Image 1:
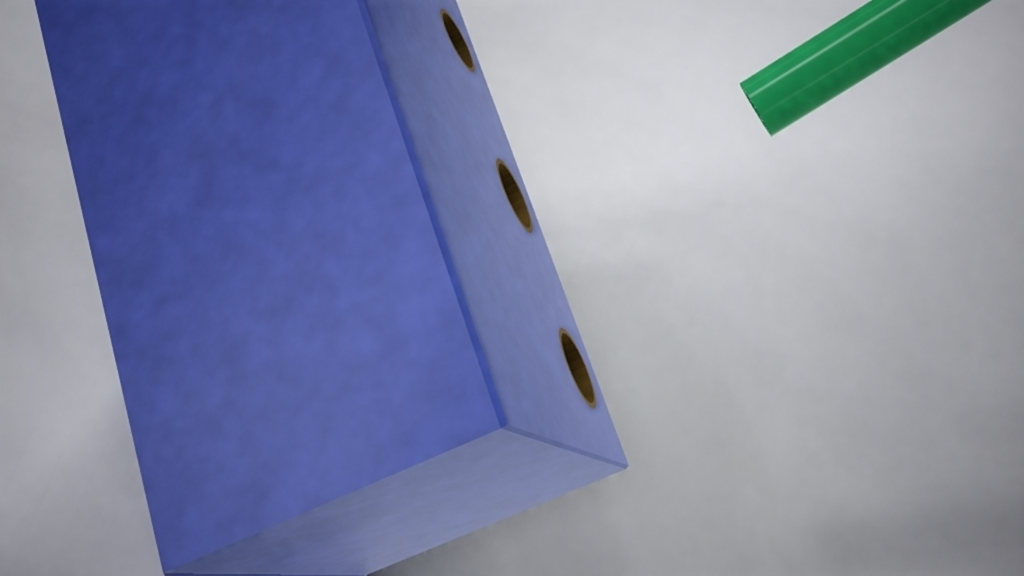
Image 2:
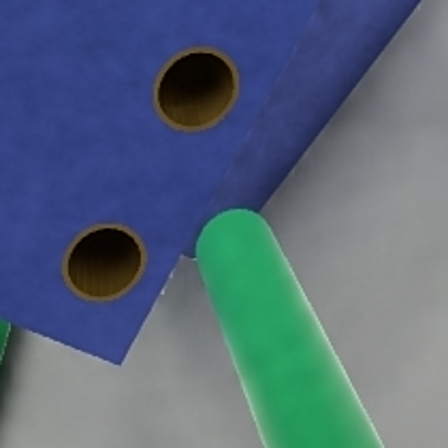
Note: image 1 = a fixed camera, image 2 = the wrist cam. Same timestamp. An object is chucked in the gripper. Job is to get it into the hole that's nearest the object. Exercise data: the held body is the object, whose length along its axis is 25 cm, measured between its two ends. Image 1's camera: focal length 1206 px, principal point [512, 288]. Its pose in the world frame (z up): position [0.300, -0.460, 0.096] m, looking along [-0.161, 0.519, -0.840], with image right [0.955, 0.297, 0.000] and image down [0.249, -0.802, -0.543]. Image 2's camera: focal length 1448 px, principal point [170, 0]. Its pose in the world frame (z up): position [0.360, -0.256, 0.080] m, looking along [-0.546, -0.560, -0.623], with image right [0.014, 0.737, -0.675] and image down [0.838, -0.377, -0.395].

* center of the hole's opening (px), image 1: [514, 195]
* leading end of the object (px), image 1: [755, 110]
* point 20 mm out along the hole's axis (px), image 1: [642, 134]
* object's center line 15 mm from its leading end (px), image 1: [853, 50]
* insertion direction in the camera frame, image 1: [-0.88, 0.40, 0.24]
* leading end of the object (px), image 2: [234, 247]
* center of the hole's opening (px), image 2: [196, 89]
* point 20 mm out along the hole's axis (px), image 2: [210, 154]
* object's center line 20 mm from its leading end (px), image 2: [267, 330]
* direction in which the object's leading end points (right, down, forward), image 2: [-0.11, -0.21, 0.97]
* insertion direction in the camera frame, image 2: [-0.07, -0.31, 0.95]
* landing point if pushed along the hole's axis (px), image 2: [204, 116]
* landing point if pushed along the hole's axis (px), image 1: [527, 218]
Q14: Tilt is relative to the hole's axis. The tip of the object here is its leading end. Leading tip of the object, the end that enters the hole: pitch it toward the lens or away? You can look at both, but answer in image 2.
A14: Toward the lens
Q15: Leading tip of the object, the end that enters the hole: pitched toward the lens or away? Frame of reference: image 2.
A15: Away
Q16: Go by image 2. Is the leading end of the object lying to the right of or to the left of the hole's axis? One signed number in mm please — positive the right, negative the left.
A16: 0.3
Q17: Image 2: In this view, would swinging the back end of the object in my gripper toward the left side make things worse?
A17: No
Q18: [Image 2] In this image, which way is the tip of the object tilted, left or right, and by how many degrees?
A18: Left, 4 degrees
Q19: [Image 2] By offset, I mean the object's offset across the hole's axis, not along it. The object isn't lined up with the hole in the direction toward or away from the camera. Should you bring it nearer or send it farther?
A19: Nearer
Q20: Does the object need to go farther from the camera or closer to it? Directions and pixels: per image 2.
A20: Closer to the camera, by 3.9 mm.
